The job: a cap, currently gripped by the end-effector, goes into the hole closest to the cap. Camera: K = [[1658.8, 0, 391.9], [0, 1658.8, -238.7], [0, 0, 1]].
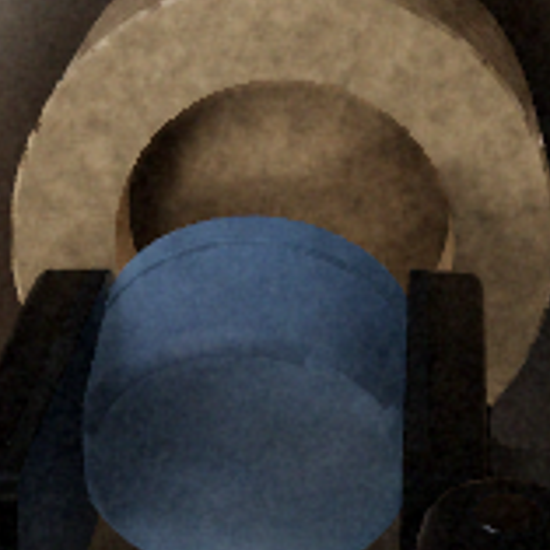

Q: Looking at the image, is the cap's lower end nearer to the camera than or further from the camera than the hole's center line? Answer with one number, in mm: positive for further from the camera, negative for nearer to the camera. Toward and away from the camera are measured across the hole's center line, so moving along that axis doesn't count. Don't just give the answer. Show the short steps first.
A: Leading end at [259, 338], hole at [284, 242]
Gap along the axis ≈ 18.0 mm
Pushed straight in, it lands at [272, 258]
Its miss has a component of 16.9 px further from the camera
Scale that way ≈ 8.85 px/mm
Offset = 16.9 / 8.85 = 1.9 mm
So: 1.9
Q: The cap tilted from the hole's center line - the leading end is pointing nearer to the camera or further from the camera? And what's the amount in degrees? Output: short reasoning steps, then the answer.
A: Leading end at [259, 338]
10 mm back along its center line: [249, 419]
If it were straight, that would be at [251, 391]
The difference has a component of 30.2 px further from the camera
At about 10.31 px/mm, that's 30.2 / 10.31 = 2.9 mm
Its back end leans asin(2.9 / 10) = 17° that way, so its leading end points nearer to the camera
So: Nearer, 17 degrees
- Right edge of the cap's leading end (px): [417, 358]
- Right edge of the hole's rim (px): [452, 267]
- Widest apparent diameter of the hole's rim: 340 px
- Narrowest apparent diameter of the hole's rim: 321 px
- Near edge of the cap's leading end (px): [280, 213]
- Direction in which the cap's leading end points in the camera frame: [0.02, -0.42, 0.91]
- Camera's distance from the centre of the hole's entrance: 18.6 cm
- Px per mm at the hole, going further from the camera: 8.9
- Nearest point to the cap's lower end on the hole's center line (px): [272, 321]
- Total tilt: 17 degrees
